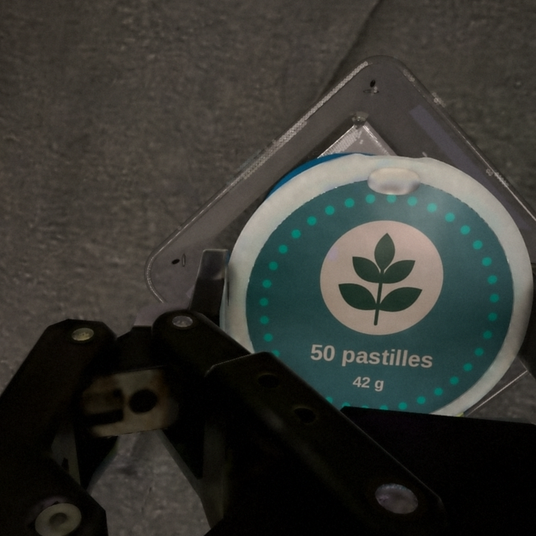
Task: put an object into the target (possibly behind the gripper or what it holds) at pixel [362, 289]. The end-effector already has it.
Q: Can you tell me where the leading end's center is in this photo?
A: (373, 301)

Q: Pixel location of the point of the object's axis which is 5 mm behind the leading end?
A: (377, 308)

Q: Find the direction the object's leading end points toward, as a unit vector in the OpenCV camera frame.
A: [0.06, -0.28, 0.96]

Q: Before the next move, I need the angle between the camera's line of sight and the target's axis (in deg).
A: 13

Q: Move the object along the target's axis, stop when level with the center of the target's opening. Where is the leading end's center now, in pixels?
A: (366, 285)

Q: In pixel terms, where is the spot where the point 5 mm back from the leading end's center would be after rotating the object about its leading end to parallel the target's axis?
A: (375, 306)

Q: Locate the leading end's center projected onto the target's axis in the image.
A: (368, 306)

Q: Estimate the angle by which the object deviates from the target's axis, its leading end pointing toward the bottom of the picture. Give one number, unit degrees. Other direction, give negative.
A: -8

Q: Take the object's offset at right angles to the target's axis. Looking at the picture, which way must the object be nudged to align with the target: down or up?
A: Down

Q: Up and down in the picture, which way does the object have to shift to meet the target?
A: Down

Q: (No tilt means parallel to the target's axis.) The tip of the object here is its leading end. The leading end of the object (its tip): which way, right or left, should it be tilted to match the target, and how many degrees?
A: Right, 5°
